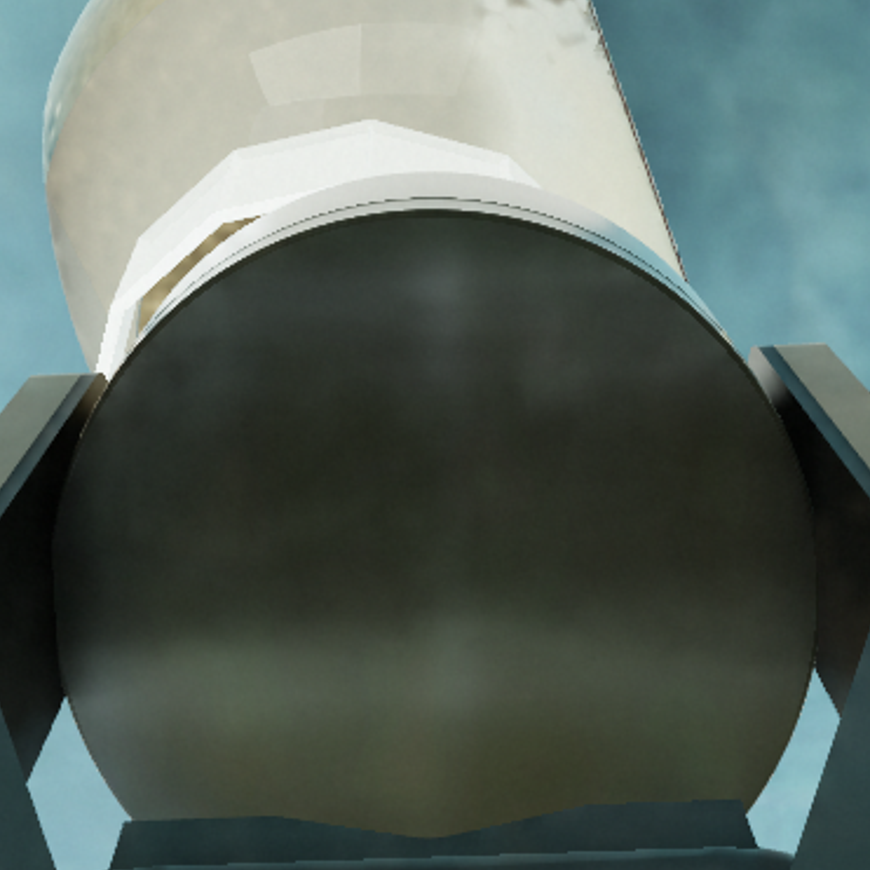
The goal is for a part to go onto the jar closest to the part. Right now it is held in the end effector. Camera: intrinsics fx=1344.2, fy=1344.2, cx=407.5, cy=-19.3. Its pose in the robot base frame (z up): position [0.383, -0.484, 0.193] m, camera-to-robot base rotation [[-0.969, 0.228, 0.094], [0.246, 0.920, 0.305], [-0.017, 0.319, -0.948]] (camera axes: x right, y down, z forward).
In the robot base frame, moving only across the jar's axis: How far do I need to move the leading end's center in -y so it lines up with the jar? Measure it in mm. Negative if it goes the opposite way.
2
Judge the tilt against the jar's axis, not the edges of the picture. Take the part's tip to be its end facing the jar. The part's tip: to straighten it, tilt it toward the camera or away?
Toward, by 16°.
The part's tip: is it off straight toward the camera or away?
Away, by 16°.
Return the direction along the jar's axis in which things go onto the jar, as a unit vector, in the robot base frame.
[0.00, 0.00, -1.00]
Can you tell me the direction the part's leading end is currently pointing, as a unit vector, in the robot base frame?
[0.07, 0.27, -0.96]
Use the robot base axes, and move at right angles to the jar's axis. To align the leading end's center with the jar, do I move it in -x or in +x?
+x
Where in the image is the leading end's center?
(433, 506)
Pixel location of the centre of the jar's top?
(364, 433)
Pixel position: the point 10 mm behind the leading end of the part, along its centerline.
(433, 555)
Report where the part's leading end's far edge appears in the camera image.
(419, 835)
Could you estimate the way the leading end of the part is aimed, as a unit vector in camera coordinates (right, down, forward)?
[0.02, -0.04, 1.00]
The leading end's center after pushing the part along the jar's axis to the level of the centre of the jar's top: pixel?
(433, 435)
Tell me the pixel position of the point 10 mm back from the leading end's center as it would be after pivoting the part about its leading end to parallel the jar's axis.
(433, 584)
